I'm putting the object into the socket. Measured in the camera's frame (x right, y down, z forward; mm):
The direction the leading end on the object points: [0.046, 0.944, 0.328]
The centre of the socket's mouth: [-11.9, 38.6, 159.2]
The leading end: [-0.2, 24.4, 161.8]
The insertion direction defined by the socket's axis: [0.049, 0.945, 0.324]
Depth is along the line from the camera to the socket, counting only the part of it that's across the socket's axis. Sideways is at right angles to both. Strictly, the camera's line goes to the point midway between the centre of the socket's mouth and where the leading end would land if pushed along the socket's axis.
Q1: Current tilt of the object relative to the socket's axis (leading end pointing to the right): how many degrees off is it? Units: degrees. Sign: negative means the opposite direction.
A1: 0
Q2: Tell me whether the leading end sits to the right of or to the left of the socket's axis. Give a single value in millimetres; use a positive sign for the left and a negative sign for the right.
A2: -12.8
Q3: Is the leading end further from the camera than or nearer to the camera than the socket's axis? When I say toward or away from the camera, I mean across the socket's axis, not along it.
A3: further
